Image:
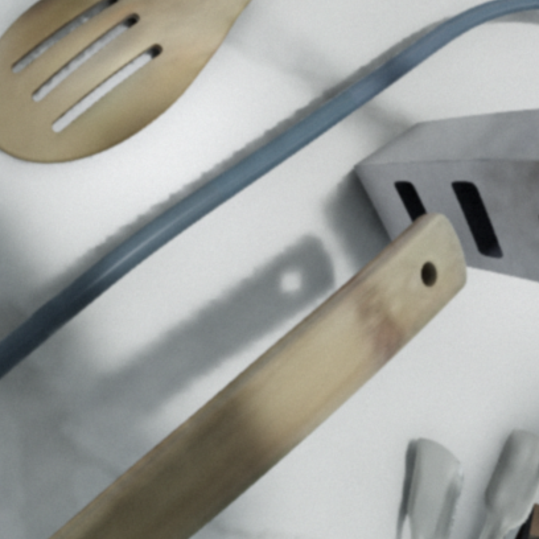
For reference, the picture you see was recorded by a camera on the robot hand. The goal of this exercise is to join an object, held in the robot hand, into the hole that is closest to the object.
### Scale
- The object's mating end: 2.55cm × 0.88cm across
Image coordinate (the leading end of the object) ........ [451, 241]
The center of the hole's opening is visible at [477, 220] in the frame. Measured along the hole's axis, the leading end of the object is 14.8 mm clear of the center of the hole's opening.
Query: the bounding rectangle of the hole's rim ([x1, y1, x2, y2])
[449, 181, 504, 259]
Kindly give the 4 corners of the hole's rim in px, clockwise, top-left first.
[449, 181], [474, 181], [504, 259], [480, 255]
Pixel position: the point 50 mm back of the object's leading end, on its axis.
[352, 333]
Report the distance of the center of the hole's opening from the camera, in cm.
18.9 cm
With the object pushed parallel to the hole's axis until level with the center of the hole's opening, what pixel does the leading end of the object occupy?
[479, 218]
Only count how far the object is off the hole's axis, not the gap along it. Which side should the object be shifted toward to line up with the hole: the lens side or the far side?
the far side
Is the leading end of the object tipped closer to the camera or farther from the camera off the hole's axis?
Farther
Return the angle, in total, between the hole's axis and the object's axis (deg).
13°
